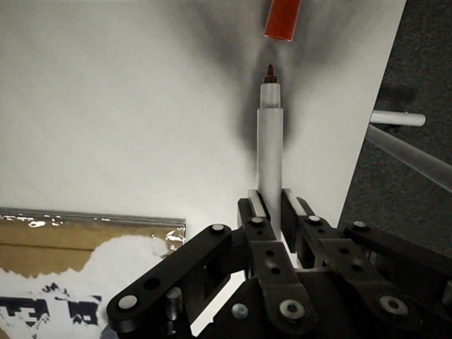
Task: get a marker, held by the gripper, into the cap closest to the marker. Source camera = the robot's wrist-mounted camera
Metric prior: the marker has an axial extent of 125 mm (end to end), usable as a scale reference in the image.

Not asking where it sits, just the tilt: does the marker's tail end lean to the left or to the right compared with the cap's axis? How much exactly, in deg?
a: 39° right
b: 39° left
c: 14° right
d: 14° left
c
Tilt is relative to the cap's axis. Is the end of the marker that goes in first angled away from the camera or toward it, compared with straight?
away
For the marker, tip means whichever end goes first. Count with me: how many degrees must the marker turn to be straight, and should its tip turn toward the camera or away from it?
16 degrees, toward the camera.
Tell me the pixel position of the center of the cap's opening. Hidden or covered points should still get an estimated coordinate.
[277, 38]
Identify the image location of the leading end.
[270, 63]
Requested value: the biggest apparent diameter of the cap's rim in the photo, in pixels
21
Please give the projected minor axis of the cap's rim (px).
2
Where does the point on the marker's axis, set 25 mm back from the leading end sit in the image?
[270, 107]
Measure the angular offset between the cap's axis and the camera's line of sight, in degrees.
86
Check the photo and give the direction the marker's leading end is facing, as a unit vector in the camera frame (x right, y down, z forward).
[-0.01, -0.99, -0.11]
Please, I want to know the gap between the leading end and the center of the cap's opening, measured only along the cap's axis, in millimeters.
13.5
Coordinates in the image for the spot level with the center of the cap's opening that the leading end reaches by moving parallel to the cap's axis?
[276, 37]
